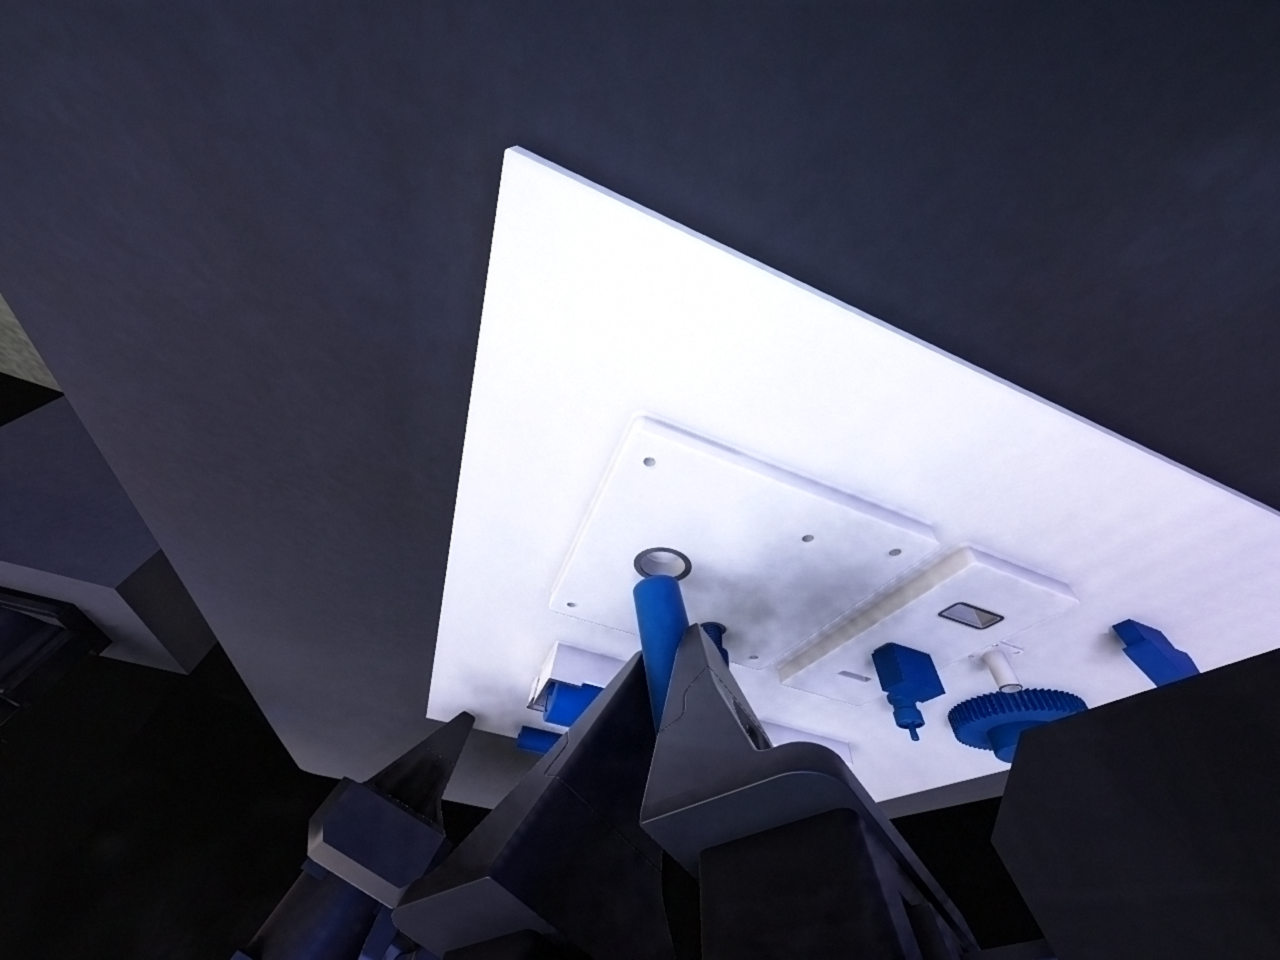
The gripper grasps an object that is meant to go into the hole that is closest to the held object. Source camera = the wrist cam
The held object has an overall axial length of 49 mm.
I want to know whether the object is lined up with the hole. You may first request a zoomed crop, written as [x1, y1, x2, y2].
[510, 450, 730, 670]
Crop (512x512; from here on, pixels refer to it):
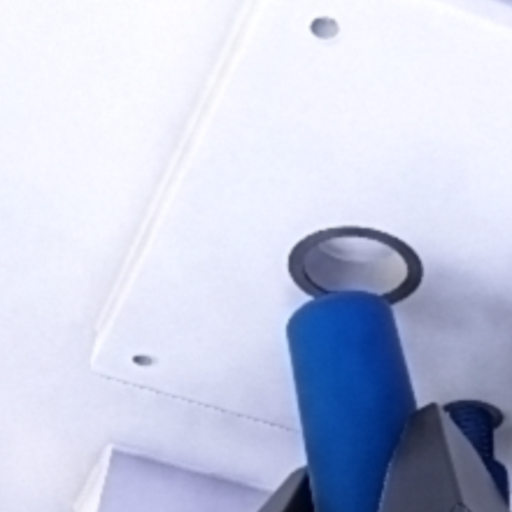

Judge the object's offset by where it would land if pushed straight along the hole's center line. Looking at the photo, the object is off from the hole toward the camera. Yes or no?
Yes

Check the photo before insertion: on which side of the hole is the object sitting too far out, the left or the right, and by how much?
The left, 2 mm

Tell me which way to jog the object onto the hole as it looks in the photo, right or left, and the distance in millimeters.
Right, 2 millimeters

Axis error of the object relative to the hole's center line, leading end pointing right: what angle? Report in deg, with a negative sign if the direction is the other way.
-14

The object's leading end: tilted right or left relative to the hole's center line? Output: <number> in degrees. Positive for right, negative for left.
-14

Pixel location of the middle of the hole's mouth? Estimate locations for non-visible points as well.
x=354, y=269

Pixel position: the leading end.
x=339, y=320

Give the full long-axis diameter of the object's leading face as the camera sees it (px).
109 px

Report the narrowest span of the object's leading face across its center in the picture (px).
61 px

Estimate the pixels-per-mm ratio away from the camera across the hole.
3.7

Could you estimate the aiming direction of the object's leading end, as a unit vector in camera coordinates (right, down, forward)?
[-0.15, -0.66, 0.74]

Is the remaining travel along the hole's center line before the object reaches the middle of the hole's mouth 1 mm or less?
no

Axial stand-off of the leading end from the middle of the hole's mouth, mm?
15 mm

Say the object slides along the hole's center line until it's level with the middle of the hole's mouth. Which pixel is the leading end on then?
x=345, y=242

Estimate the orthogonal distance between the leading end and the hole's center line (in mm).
7 mm
